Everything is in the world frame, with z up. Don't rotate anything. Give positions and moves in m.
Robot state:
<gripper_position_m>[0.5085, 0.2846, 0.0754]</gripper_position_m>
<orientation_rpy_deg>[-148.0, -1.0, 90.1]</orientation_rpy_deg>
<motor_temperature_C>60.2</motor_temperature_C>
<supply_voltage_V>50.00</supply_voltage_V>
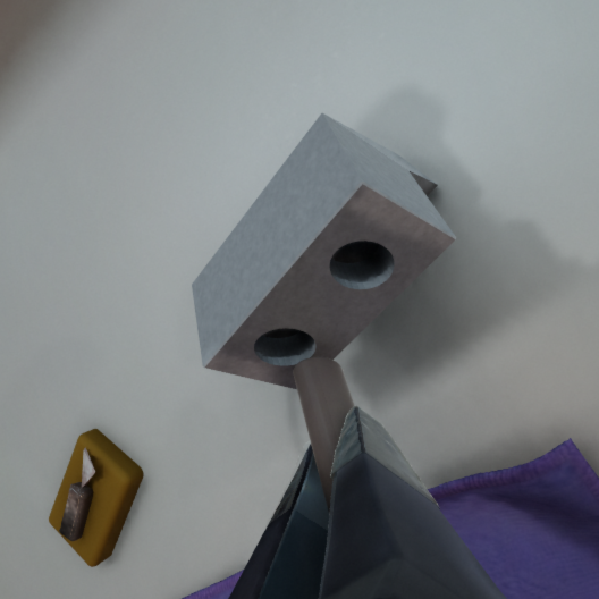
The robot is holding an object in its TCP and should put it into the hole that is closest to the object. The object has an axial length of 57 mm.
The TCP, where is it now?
[0.5085, 0.2846, 0.0754]

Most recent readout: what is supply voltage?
50.00 V
